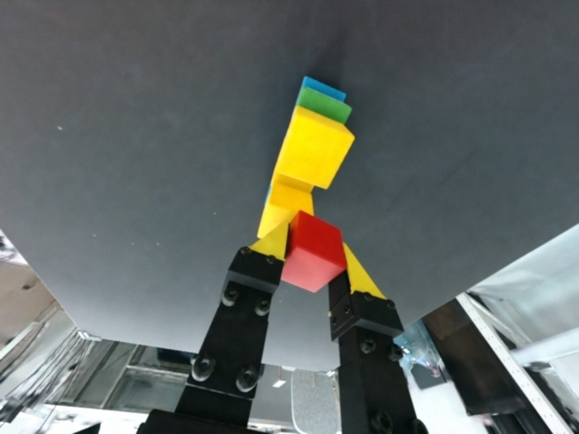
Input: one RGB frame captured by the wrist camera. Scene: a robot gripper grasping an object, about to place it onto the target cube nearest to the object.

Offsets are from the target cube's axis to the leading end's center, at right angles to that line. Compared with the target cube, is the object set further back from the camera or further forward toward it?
Further back
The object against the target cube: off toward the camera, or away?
away
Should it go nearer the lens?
Yes
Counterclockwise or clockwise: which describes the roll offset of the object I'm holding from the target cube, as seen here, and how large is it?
Clockwise, 9.7°.
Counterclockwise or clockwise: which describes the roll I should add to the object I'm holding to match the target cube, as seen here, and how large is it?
Counterclockwise, 9.7°.
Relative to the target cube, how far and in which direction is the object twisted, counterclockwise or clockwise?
It's twisted 9.7° clockwise.
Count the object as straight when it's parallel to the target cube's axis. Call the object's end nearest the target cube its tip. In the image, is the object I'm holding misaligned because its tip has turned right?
Yes
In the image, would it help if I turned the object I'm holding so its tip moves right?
No
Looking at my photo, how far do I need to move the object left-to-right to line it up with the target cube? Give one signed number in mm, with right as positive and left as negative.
-15.5 mm
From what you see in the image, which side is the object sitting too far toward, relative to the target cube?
The right
